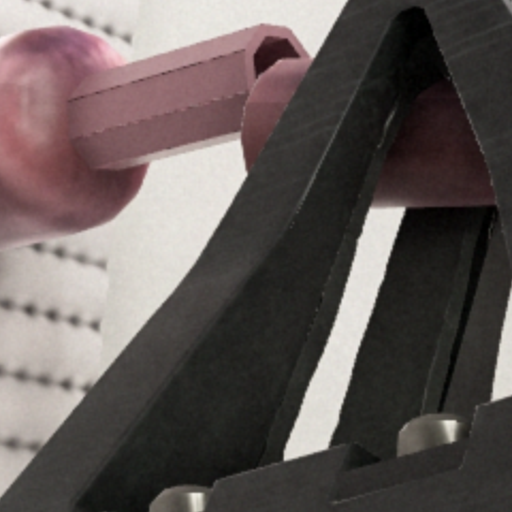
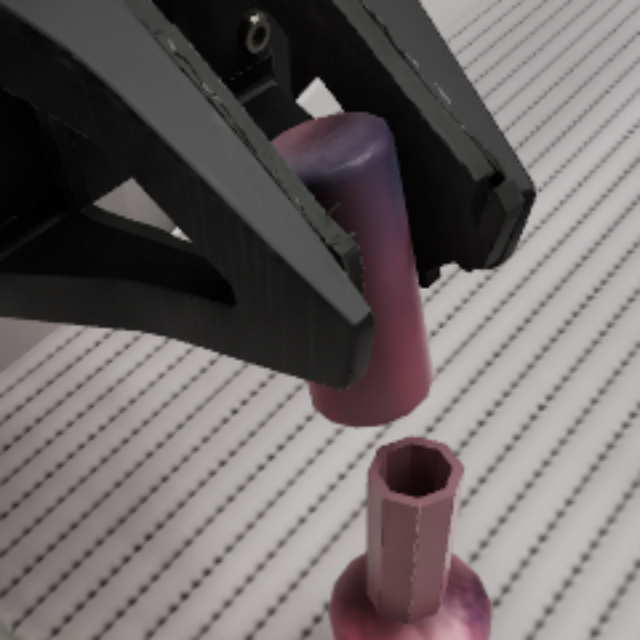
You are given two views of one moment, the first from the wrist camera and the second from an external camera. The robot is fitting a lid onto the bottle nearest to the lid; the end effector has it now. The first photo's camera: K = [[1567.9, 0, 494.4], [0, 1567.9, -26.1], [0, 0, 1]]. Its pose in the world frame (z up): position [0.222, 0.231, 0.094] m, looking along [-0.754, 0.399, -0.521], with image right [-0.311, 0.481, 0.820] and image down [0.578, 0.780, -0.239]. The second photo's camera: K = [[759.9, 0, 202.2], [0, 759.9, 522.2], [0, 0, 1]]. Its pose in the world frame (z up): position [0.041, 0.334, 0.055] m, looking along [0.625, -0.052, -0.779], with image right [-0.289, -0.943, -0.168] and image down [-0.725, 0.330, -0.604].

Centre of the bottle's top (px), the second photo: [415, 470]
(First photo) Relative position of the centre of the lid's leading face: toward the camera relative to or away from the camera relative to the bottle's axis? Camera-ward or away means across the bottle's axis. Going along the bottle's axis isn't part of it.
Toward
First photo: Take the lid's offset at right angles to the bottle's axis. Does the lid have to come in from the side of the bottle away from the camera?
No
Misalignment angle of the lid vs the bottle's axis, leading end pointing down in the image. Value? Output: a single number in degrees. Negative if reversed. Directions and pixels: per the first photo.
-9
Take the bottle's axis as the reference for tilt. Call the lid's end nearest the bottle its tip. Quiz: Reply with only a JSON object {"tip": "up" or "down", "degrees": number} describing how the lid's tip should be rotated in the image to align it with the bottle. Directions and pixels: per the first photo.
{"tip": "down", "degrees": 9}
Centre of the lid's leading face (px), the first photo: [286, 134]
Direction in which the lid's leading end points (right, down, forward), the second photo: [0.32, 0.63, 0.71]
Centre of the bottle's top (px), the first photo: [280, 73]
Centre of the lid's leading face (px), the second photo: [371, 389]
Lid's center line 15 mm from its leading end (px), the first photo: [397, 131]
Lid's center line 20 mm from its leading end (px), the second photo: [343, 258]
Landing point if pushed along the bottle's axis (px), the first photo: [246, 143]
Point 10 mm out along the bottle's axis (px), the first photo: [347, 55]
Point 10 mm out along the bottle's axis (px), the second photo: [419, 415]
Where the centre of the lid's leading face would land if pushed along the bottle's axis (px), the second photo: [371, 420]
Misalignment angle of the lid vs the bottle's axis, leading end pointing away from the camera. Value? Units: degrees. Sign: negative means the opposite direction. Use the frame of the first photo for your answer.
2
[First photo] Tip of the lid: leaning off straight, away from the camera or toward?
Away
